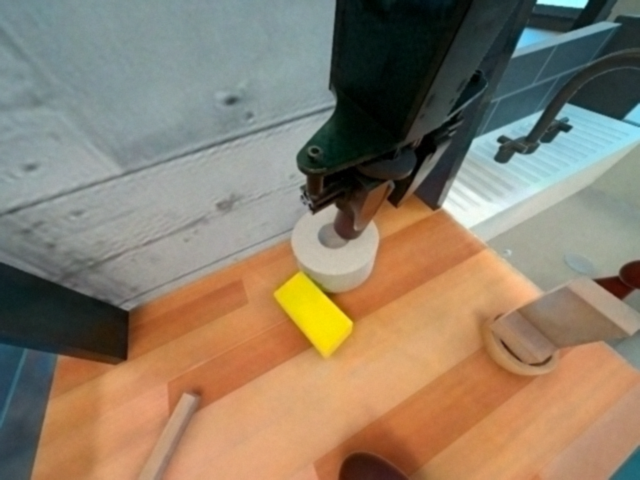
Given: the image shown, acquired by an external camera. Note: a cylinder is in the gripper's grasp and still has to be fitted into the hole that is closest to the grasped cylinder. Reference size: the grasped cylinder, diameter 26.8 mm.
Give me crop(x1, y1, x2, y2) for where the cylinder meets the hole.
crop(300, 180, 400, 280)
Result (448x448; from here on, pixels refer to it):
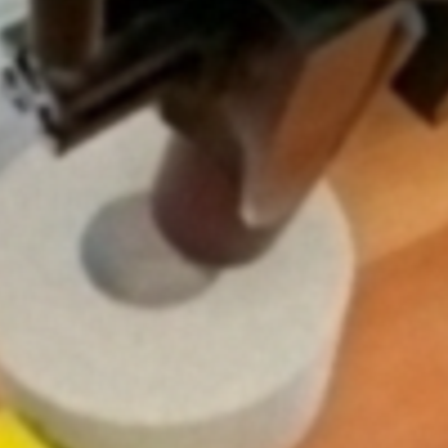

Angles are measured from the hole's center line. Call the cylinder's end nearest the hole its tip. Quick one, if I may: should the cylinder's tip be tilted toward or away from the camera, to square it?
Toward

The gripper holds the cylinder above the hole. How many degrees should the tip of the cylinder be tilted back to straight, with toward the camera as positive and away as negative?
+13°

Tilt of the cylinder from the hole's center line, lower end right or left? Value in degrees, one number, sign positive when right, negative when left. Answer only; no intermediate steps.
-11

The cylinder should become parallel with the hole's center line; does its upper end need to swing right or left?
left

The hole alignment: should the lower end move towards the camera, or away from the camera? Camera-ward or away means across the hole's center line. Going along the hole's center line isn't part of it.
towards

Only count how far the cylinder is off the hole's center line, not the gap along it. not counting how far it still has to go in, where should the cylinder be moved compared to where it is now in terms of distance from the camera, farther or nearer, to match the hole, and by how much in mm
nearer, 5.0 mm
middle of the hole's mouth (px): (153, 246)
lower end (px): (217, 205)
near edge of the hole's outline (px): (151, 308)
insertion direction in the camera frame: [0.08, 0.58, 0.81]
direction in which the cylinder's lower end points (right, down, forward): [-0.09, 0.37, 0.93]
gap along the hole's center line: 6.5 mm
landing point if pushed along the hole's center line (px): (216, 226)
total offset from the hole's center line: 13.5 mm
